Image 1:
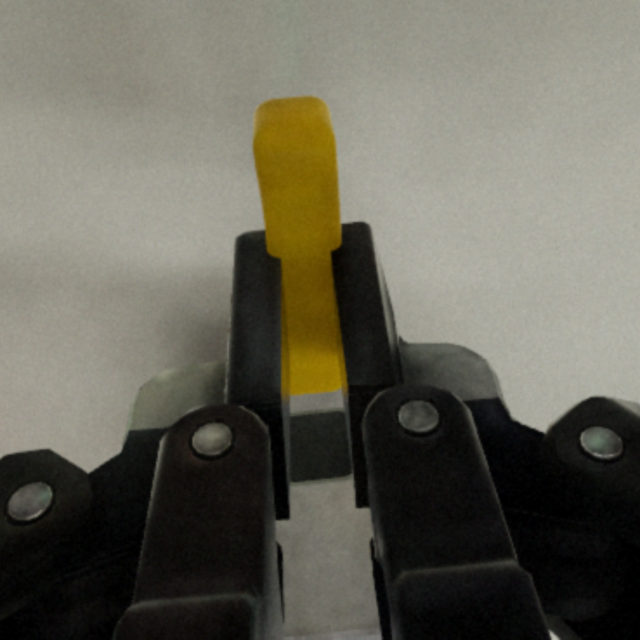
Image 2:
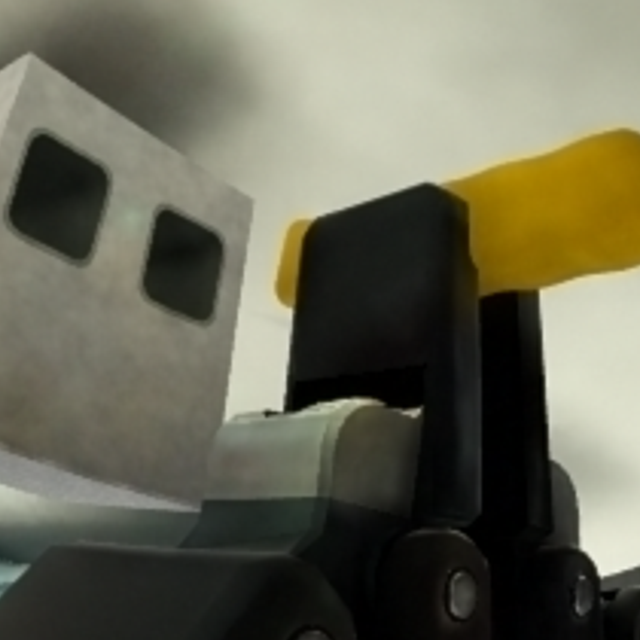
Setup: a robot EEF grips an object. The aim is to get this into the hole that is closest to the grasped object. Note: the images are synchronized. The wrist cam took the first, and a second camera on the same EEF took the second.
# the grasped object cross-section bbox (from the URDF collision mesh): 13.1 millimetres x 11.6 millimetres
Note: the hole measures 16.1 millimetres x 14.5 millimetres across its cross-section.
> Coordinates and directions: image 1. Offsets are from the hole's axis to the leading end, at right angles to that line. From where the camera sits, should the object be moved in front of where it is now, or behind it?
behind
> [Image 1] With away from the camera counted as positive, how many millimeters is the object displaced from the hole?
-6.2 mm
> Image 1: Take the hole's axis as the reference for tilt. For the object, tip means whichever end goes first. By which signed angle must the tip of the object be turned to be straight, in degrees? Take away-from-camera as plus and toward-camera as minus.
-3°
